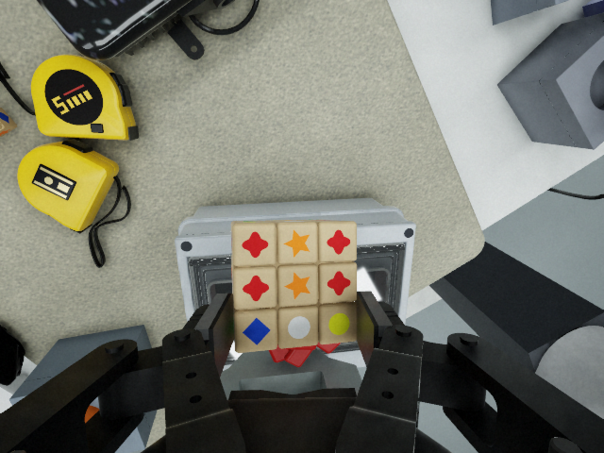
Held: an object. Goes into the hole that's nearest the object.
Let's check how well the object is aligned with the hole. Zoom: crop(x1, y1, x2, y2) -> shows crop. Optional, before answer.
crop(120, 93, 480, 453)
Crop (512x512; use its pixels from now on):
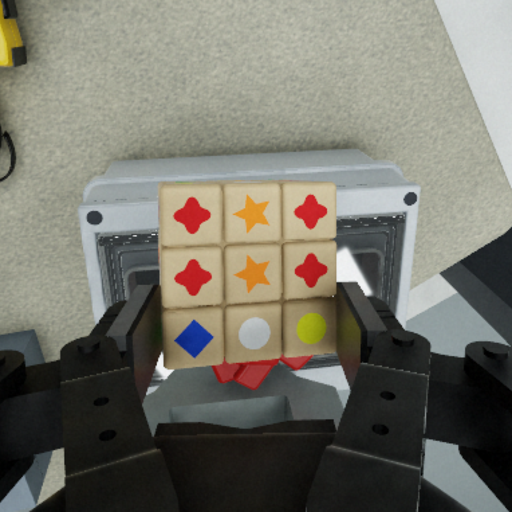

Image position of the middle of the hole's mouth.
(234, 451)

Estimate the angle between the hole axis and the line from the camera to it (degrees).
41°

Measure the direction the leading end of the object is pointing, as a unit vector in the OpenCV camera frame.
[0.01, 1.00, 0.04]

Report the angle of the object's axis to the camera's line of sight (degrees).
71°

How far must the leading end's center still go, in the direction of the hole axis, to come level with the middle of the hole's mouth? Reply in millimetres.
62.7 mm

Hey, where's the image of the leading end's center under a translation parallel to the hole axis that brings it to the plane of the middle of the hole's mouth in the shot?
(241, 465)

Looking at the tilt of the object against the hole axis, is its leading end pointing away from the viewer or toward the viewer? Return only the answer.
toward

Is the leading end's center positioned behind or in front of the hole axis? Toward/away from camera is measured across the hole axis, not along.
in front

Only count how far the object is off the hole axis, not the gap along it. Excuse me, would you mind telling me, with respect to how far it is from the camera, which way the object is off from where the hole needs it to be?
Too near the camera

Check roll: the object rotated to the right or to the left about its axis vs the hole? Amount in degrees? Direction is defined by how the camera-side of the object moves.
right, 5°

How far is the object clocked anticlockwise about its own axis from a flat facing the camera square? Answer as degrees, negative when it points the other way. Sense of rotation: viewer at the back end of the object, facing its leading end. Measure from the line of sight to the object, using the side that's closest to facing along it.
+10
